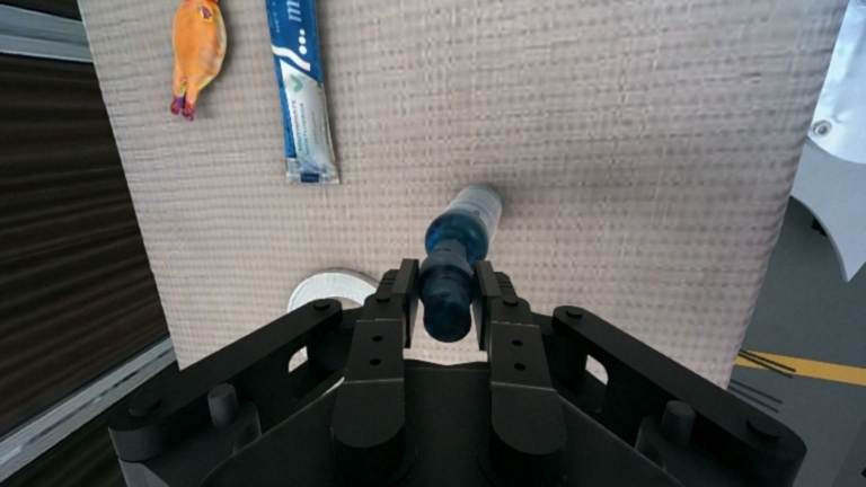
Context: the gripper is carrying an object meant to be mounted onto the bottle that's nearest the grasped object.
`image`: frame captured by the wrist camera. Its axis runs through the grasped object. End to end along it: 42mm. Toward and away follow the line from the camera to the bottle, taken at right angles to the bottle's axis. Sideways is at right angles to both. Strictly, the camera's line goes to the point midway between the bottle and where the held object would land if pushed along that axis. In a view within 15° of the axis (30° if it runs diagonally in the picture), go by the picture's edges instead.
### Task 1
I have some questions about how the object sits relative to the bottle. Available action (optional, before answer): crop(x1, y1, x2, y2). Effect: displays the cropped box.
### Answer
crop(360, 210, 520, 370)
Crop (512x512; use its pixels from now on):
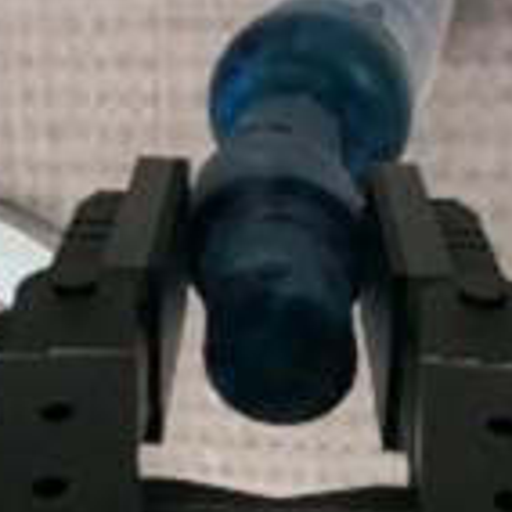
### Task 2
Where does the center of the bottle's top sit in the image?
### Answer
(267, 177)
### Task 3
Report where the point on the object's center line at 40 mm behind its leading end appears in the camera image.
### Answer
(271, 350)
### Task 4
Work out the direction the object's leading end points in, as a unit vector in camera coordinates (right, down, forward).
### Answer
[0.04, -0.32, 0.95]
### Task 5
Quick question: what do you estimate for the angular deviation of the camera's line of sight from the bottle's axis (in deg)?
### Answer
25.6°
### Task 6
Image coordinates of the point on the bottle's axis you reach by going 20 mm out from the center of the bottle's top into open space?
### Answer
(235, 228)
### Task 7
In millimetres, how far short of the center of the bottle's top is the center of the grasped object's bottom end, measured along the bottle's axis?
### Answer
17.7 mm
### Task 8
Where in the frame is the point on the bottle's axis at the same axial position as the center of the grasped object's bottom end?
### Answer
(239, 222)
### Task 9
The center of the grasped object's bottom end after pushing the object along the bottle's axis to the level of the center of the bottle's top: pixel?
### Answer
(299, 164)
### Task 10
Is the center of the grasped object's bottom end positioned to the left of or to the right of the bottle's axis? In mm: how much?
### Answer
right, 3.4 mm
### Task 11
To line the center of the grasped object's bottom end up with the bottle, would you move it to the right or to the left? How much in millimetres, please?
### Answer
left, 3.4 mm
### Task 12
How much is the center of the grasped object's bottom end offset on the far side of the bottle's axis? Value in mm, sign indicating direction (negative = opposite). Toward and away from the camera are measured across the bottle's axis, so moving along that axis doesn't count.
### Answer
-4.9
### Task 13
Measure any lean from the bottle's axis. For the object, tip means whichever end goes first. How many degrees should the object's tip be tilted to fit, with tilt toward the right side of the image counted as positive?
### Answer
10.8°
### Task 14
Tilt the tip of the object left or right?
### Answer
Right
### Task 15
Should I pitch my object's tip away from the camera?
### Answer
No.
